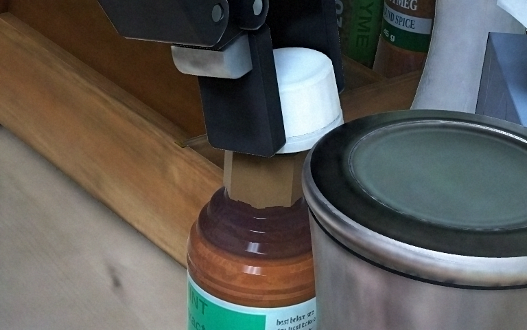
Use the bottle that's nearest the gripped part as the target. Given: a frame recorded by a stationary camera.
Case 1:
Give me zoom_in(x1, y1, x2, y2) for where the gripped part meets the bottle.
zoom_in(200, 0, 410, 210)
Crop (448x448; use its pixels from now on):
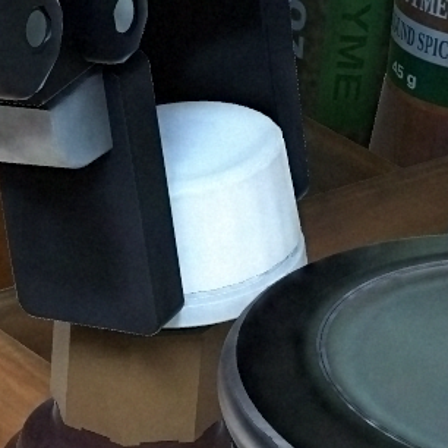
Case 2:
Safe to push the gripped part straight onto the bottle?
Not yet. Tilt the gripped part's upper end 11° right, pivoting on its lower end. Shift the gripped part 6 mm left and 3 mm to the far side. Then slide it straight on.
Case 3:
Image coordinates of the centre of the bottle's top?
(146, 295)
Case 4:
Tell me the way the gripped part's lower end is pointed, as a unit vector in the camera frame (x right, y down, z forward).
[0.13, 0.87, 0.47]
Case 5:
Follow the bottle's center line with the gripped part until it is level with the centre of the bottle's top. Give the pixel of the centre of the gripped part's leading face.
(191, 308)
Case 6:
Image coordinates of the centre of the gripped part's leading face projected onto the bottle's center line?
(149, 261)
